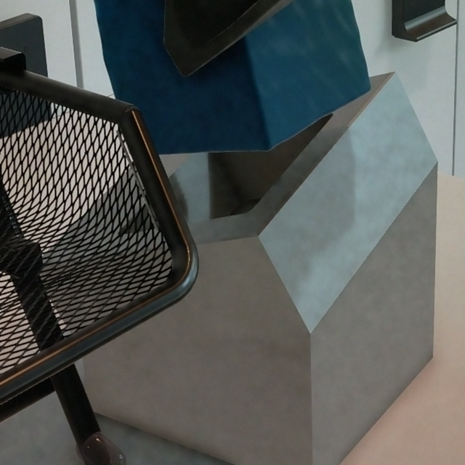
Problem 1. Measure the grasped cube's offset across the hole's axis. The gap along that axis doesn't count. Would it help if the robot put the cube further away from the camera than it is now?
Yes
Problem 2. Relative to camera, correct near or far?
Far
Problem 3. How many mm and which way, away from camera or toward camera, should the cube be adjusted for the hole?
17.0 mm away from the camera.
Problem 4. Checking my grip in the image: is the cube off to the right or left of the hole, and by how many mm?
Right, 15.3 mm
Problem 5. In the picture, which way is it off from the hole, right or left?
right
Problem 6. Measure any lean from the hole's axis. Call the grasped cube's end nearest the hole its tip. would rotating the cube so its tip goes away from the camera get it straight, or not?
yes
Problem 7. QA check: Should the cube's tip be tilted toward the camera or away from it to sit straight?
The tip should be tilted 3° away from the camera.
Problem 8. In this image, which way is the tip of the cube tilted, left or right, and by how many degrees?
Left, 14 degrees
